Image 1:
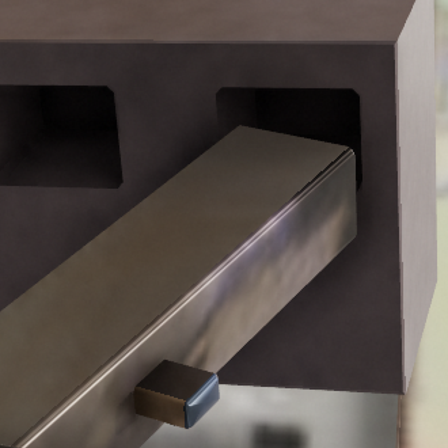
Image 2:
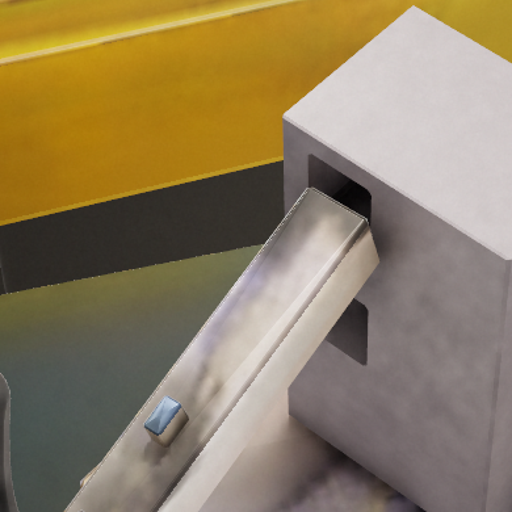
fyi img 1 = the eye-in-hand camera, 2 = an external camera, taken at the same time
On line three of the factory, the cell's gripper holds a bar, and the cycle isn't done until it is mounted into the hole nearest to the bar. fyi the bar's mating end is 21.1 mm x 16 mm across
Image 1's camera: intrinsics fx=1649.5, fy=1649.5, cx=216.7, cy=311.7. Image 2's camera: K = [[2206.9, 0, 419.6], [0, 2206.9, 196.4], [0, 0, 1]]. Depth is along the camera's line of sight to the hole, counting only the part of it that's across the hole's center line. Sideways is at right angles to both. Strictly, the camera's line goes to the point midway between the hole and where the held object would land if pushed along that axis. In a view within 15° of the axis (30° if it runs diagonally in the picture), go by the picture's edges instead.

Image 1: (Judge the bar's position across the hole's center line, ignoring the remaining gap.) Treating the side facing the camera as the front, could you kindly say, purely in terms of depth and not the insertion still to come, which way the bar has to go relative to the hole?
Toward the front

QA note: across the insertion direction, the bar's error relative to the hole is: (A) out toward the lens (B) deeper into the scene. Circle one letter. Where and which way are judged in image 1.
B

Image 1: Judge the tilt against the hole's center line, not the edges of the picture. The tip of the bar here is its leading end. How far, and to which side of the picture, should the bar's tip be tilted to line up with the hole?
13° to the left

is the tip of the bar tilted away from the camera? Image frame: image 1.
no

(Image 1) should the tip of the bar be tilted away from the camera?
yes

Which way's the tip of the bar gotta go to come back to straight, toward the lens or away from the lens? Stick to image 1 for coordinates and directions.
Away

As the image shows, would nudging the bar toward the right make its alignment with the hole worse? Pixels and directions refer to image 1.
Yes

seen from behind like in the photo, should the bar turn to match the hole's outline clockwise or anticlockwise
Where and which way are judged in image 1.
anticlockwise

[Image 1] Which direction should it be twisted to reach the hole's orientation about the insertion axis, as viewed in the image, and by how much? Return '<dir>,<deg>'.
counterclockwise,2

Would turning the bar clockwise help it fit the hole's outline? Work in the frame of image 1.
No.
